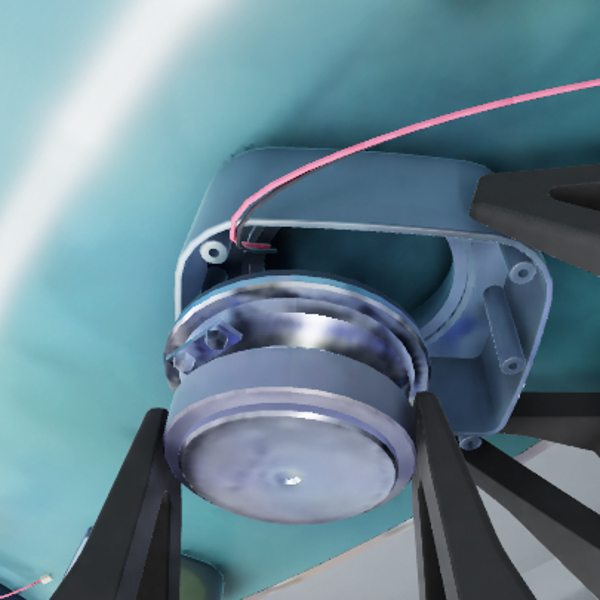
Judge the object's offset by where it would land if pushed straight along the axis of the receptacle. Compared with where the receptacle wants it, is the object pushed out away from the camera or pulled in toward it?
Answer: Pulled in
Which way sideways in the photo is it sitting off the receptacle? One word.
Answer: left
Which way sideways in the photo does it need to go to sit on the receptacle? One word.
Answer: right
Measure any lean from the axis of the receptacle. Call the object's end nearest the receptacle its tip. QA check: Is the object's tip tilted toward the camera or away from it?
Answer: The tip is tilted 5° toward the camera.
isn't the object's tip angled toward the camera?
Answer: yes
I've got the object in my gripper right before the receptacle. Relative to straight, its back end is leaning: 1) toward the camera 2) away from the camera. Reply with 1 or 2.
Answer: 2
